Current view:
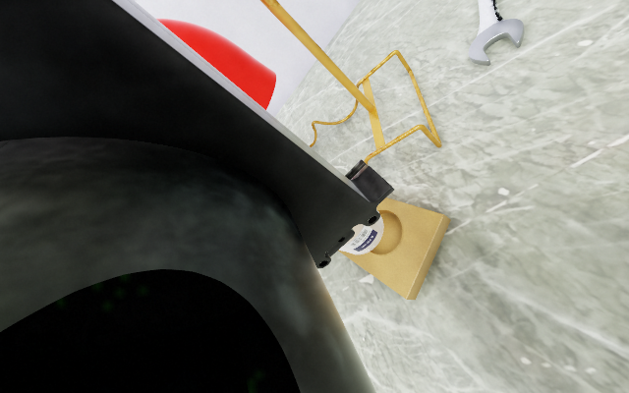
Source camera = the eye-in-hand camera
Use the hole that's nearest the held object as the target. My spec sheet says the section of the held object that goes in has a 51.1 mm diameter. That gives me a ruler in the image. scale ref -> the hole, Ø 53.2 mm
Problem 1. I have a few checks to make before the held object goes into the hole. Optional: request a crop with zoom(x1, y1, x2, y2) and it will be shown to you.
zoom(300, 170, 450, 320)
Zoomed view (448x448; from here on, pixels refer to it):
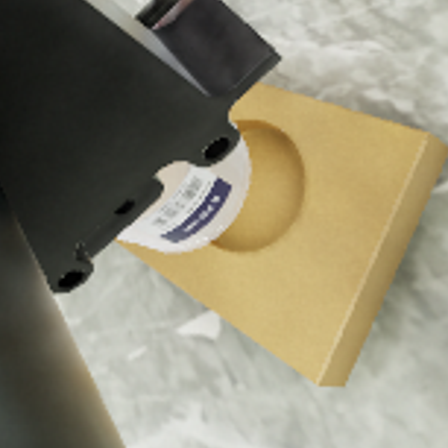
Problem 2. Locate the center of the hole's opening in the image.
[239, 183]
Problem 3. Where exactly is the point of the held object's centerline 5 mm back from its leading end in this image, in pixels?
[174, 174]
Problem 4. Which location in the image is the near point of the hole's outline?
[301, 207]
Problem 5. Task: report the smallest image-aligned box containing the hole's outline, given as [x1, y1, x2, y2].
[183, 119, 305, 253]
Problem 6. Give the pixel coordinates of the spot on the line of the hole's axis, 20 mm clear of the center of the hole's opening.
[210, 172]
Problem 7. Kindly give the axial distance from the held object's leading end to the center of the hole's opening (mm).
48
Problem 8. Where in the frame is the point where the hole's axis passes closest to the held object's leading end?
[164, 153]
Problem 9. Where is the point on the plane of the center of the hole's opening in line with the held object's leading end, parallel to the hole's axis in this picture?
[258, 209]
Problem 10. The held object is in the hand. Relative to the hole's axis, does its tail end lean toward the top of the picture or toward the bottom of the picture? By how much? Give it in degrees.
8° up
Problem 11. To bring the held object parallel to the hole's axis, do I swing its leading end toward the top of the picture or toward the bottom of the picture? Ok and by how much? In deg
8° up
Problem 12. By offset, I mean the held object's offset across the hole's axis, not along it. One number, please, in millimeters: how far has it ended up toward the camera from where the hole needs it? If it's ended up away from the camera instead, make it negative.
+11 mm
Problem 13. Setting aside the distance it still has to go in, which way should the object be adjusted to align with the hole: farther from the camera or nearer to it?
Farther
